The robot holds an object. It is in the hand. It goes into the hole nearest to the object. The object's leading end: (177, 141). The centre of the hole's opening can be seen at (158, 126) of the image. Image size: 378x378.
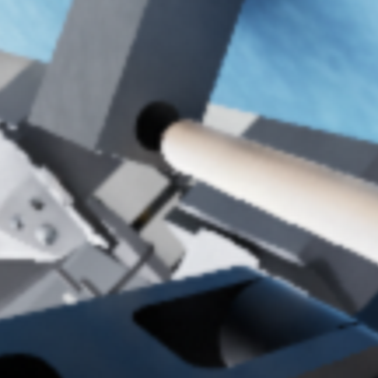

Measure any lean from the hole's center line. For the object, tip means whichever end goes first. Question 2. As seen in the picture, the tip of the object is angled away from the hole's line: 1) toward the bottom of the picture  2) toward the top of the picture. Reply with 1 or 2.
2
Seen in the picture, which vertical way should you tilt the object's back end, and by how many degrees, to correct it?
Up, 2°
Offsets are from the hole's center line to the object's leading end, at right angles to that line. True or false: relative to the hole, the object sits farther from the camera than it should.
True
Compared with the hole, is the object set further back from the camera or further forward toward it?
Further back
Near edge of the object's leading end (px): (160, 135)
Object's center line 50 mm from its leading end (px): (286, 185)
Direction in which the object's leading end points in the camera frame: [-0.63, -0.16, 0.76]
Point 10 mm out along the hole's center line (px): (176, 132)
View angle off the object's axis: 35°
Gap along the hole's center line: 5 mm
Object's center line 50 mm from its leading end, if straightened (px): (288, 179)
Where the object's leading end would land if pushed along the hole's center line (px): (168, 137)
